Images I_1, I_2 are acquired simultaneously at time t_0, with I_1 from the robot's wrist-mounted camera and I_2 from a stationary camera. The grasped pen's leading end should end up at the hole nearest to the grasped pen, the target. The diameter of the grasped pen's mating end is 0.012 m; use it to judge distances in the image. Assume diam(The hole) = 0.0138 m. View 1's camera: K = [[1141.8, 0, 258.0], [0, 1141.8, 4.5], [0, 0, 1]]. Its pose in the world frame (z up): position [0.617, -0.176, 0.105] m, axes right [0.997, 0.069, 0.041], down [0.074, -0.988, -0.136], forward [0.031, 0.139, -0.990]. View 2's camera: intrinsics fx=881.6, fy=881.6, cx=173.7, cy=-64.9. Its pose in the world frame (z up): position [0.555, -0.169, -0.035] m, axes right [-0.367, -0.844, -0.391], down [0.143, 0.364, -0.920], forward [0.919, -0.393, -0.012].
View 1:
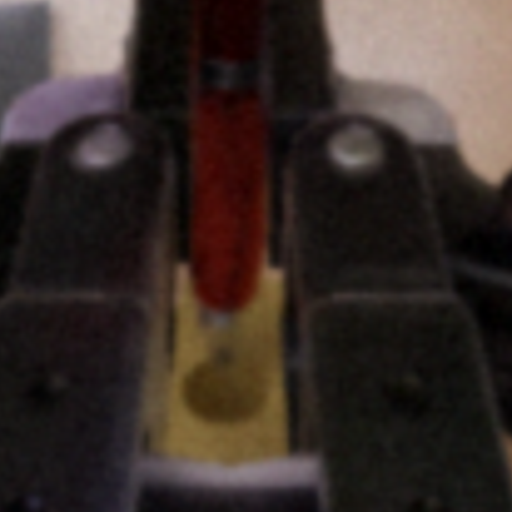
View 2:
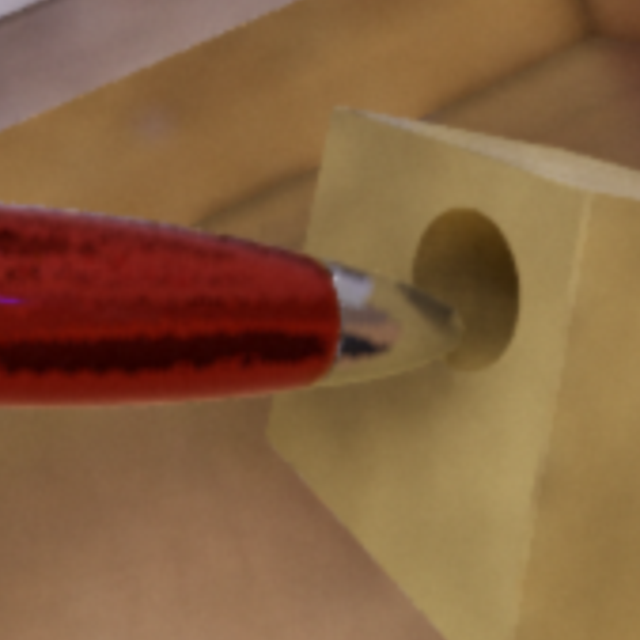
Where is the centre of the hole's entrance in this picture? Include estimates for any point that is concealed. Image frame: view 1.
[225, 389]

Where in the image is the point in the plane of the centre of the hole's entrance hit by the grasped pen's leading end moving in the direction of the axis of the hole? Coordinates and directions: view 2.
[460, 327]

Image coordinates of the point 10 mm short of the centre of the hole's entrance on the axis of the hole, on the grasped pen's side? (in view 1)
[227, 339]

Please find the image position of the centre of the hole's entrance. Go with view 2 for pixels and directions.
[461, 287]

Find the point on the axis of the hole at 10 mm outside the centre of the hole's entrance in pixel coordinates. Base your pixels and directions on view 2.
[370, 277]

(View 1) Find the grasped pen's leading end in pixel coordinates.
[225, 367]

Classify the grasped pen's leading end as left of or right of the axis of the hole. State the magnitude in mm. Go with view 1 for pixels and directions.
left, 0.2 mm

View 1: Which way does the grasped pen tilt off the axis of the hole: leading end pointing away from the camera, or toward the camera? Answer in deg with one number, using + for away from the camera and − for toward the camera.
-1.2

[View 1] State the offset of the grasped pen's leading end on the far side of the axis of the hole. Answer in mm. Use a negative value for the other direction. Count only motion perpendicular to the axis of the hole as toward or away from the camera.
+3.4

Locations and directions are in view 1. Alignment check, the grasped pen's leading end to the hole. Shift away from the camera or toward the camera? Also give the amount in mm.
toward, 3.4 mm

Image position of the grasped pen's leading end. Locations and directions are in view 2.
[449, 326]

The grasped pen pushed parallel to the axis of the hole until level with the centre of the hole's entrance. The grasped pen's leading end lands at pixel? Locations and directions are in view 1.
[224, 373]

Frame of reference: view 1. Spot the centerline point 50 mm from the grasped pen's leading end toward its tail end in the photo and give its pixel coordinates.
[228, 85]

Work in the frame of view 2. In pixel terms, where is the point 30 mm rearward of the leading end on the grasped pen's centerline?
[137, 309]
